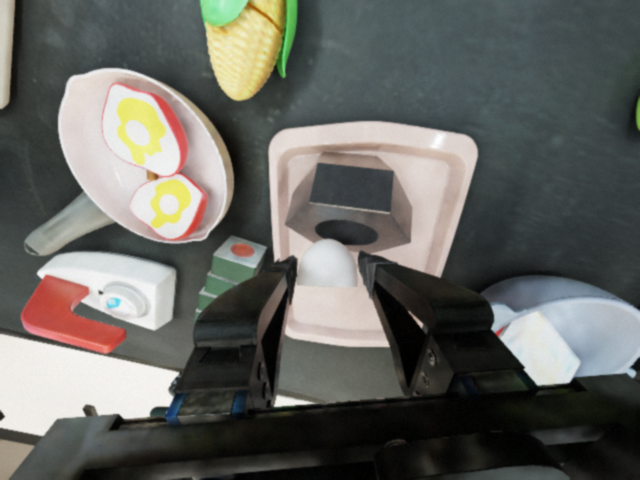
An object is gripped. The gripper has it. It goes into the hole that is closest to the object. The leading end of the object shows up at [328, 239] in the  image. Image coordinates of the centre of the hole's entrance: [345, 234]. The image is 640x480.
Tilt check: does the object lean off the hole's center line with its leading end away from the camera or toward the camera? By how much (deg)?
Toward, 9°
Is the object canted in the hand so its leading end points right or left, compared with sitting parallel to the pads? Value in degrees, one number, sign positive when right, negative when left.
5
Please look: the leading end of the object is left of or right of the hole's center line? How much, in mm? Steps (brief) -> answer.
Leading end at [328, 239], hole at [345, 234]
Gap along the axis ≈ 4.1 mm
Pushed straight in, it lands at [329, 233]
Its miss has a component of 16.2 px left
Scale that way ≈ 1.54 px/mm
Offset = 16.2 / 1.54 = 10.5 mm
=> Left, 10.5 mm
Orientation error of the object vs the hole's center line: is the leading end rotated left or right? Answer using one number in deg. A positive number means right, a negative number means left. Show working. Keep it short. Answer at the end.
Leading end at [328, 239]
30 mm back along its center line: [326, 285]
If it were straight, that would be at [320, 284]
The difference has a component of 6.7 px right
At about 1.61 px/mm, that's 6.7 / 1.61 = 4.2 mm
Its back end leans asin(4.2 / 30) = 8° that way, so its leading end points left
=> -8
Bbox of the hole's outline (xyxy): [314, 219, 378, 245]
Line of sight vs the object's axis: 80°
